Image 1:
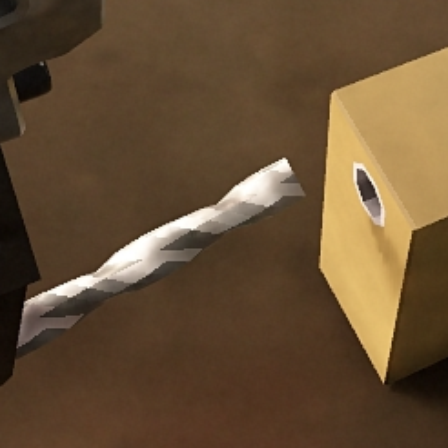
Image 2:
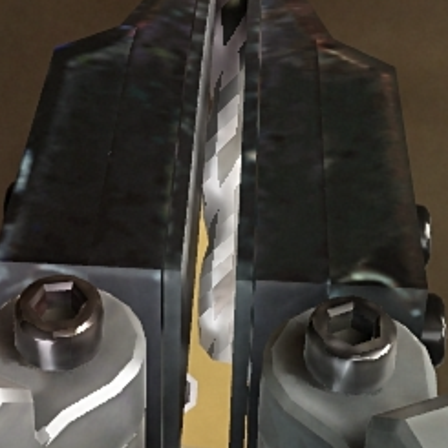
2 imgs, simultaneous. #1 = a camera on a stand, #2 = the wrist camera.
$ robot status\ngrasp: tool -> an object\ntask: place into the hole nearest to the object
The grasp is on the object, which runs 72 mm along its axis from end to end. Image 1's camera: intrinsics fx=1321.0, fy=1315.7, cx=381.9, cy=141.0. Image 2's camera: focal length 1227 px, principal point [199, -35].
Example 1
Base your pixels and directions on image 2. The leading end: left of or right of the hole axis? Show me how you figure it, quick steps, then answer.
Leading end at [220, 349], hole at [162, 391]
Gap along the axis ≈ 6.9 mm
Pushed straight in, it lands at [219, 391]
Its miss has a component of 57.0 px right
Scale that way ≈ 8.24 px/mm
Offset = 57.0 / 8.24 = 6.9 mm
Answer: Right

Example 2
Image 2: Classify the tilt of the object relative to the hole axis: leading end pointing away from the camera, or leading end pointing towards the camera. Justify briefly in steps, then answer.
If it were straight, the object would be seen about 44° from end-on
It's seen about 58° from end-on
Its tail end leans 58 - 44 = 14° away from the camera, so its leading end points towards the camera
Answer: Towards
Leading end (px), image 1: [295, 177]
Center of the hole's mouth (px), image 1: [368, 194]
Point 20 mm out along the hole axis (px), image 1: [222, 254]
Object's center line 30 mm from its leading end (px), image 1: [85, 294]
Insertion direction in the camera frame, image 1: [0.88, -0.35, 0.30]
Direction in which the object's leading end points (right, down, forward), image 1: [0.87, -0.49, 0.12]
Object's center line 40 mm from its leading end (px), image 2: [230, 30]
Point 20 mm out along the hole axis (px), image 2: [161, 265]
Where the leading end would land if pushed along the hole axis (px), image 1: [343, 157]

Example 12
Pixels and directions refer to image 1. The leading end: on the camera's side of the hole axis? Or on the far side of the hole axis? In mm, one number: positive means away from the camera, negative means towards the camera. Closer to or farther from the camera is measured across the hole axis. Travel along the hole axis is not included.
4.2

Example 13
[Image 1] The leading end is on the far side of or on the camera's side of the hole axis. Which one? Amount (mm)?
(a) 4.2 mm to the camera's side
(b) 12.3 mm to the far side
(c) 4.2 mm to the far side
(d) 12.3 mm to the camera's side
c

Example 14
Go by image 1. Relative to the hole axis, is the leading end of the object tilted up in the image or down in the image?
Up

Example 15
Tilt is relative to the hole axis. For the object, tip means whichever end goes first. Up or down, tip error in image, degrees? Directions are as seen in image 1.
Up 7°
